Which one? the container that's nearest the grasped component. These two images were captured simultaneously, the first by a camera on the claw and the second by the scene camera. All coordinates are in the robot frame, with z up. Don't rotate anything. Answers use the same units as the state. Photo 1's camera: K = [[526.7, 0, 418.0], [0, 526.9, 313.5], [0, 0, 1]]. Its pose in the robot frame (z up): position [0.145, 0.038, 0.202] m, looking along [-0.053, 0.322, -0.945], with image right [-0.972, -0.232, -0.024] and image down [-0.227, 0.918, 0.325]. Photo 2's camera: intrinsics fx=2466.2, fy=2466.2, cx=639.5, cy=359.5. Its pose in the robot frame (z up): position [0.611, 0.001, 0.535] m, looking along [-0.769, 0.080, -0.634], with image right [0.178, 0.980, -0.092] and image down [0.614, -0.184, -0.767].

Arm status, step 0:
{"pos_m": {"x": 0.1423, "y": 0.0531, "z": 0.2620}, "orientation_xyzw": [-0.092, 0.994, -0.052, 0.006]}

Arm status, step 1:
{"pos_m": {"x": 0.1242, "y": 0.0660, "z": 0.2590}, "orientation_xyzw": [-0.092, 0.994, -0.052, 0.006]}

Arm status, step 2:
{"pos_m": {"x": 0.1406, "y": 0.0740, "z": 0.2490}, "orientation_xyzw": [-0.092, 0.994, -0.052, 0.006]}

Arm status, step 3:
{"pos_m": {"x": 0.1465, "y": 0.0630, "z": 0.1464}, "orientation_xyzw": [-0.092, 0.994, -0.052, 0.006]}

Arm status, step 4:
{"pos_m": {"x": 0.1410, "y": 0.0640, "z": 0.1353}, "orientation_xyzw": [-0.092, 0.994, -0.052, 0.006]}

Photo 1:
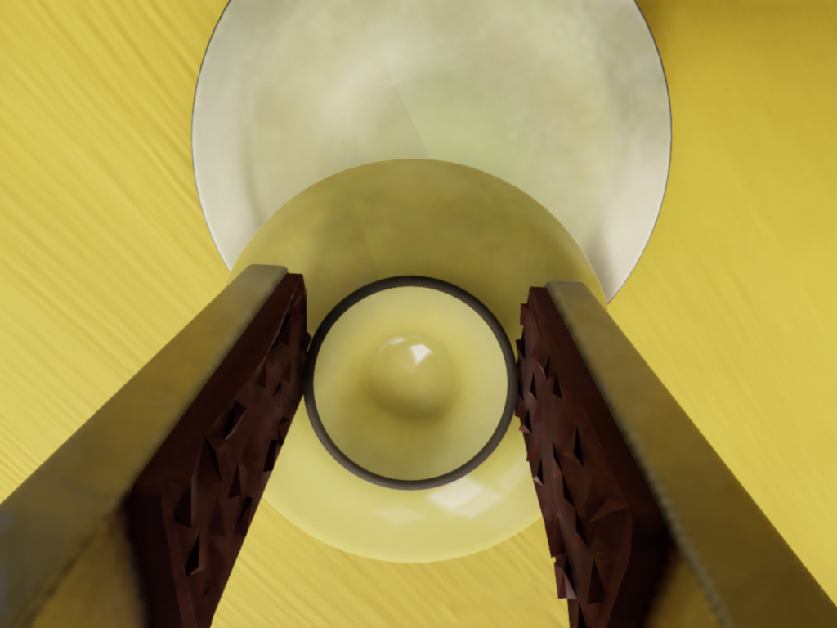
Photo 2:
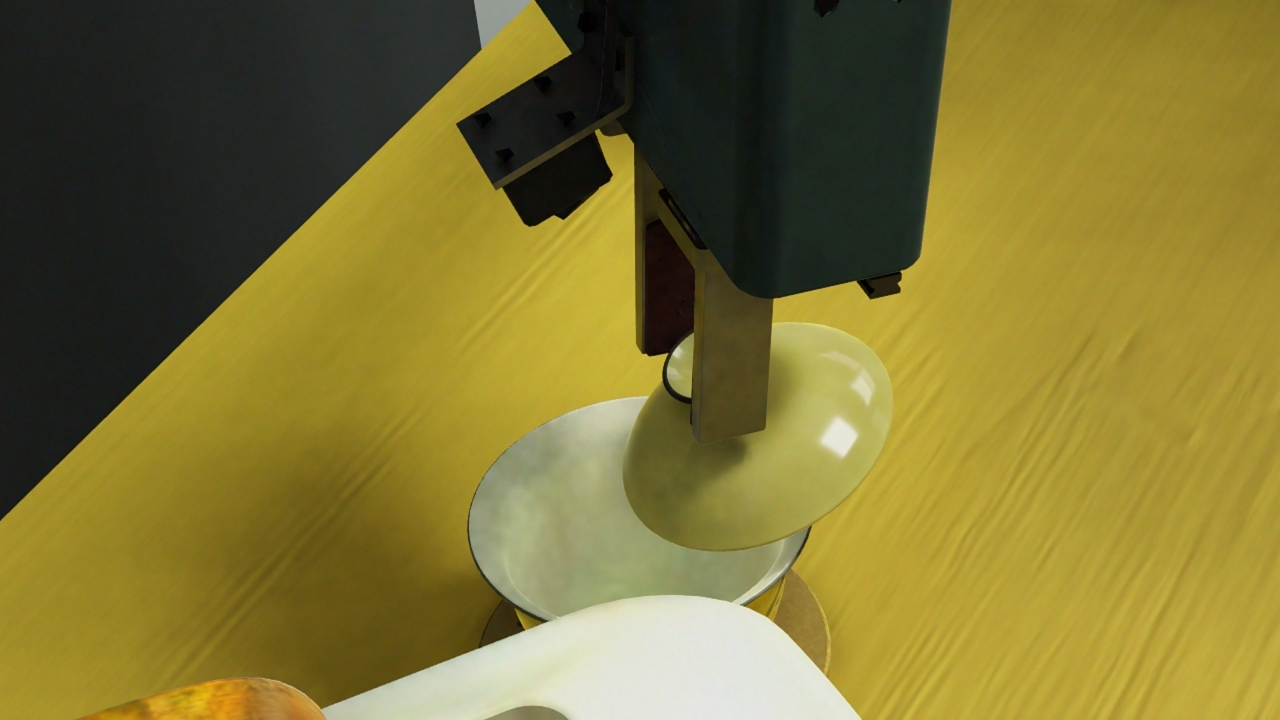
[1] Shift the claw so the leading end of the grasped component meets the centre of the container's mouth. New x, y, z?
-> {"x": 0.1461, "y": 0.0310, "z": 0.1225}

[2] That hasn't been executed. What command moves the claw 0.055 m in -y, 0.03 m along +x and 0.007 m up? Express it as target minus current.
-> {"x": 0.0300, "y": -0.0550, "z": 0.0070}

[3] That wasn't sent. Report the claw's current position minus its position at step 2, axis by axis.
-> {"x": 0.0004, "y": -0.0100, "z": -0.1137}
